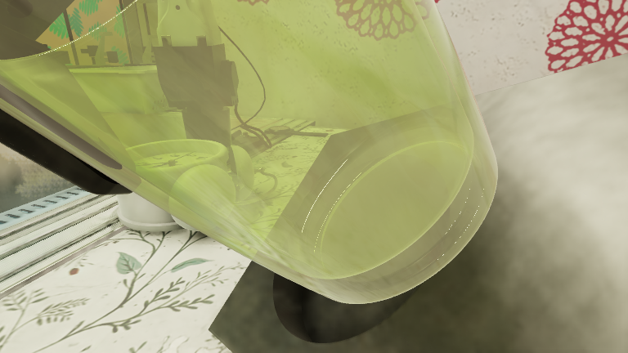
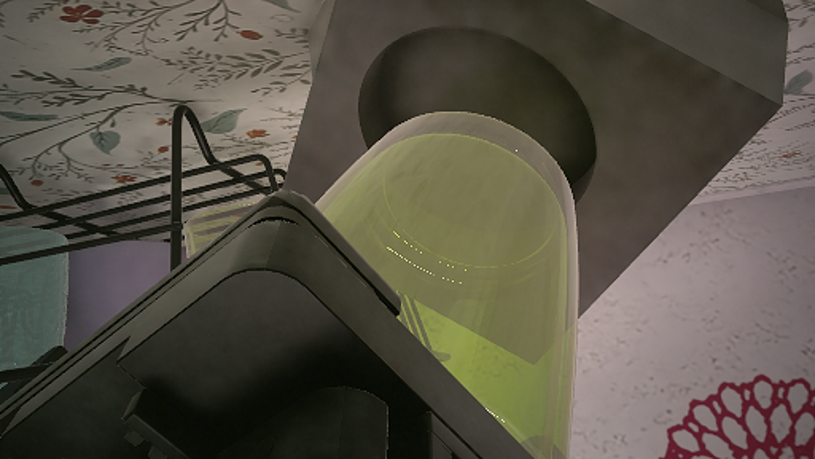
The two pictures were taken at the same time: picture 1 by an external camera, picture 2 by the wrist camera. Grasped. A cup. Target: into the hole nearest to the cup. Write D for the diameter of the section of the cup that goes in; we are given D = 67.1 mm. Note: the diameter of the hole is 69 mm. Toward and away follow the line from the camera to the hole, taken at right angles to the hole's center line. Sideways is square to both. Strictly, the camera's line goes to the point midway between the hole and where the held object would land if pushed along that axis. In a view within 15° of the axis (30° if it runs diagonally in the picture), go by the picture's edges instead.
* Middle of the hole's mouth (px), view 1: [348, 234]
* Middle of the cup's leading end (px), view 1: [390, 208]
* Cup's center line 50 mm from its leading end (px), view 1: [268, 77]
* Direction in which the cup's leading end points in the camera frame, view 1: [0.67, 0.66, 0.35]
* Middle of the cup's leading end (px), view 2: [468, 199]
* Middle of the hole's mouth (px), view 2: [471, 139]
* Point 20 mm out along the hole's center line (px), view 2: [447, 184]
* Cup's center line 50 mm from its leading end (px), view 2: [417, 324]
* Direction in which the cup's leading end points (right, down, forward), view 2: [0.31, -0.64, 0.70]
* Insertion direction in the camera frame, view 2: [0.37, -0.66, 0.66]
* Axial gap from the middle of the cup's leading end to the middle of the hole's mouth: 4 mm
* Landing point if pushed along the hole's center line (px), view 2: [472, 191]
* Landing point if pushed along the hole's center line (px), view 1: [397, 216]
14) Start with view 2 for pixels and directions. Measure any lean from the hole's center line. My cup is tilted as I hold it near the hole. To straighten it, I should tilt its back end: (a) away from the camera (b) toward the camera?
a
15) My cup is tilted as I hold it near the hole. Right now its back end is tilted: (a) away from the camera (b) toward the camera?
b
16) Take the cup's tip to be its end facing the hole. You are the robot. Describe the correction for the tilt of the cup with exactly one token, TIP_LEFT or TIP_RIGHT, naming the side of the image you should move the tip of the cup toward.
TIP_RIGHT
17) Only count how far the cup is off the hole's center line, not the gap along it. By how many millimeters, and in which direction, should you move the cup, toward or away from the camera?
17 mm toward the camera
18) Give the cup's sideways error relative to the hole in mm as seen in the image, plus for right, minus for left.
+7 mm
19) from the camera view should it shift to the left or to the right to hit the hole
to the left
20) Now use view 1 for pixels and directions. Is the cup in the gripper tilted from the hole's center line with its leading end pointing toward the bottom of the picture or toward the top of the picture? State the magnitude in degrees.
Down, 1°
